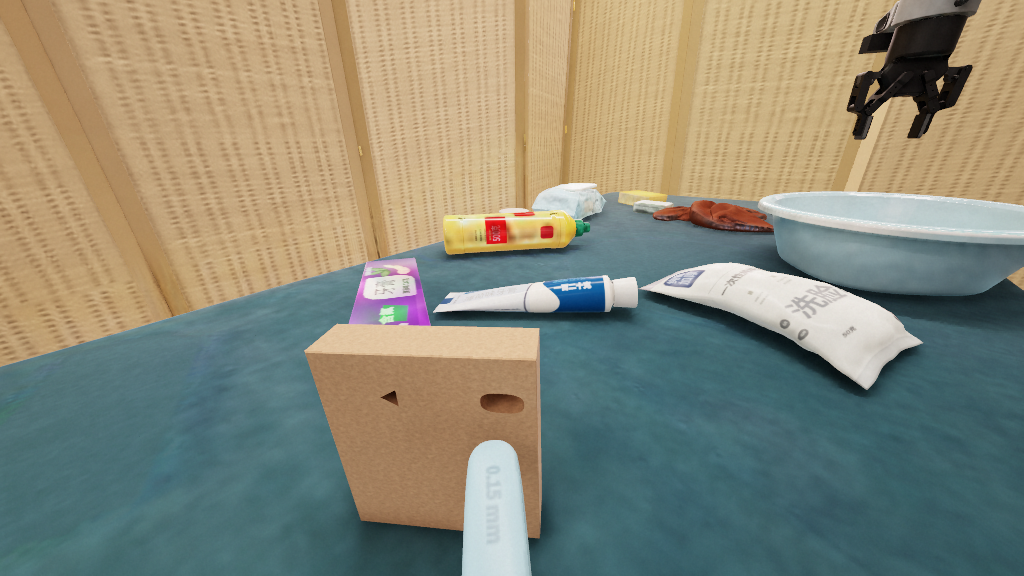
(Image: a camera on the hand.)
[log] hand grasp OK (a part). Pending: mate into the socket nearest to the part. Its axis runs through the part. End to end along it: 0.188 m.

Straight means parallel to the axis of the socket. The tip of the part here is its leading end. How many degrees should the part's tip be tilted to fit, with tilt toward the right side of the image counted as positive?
10.0°

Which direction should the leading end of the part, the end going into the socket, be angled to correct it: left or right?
right
